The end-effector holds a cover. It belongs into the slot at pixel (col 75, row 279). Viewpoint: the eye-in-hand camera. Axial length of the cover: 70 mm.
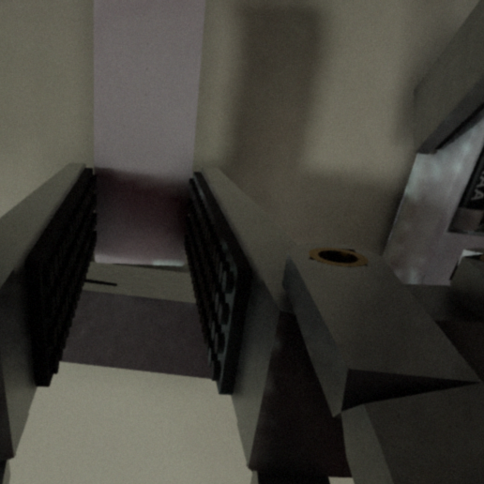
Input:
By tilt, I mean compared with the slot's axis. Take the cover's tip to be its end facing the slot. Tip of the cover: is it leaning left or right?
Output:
Right.
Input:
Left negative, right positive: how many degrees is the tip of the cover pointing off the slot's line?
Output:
4.6°
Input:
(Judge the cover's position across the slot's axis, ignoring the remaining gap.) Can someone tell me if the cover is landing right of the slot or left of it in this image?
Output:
It's landing right of it.
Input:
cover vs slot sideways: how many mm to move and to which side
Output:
18.5 mm, left
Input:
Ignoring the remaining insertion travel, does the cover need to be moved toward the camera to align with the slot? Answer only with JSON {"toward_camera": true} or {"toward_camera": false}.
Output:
{"toward_camera": false}
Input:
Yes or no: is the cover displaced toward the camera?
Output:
Yes
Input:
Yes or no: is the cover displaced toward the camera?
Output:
Yes
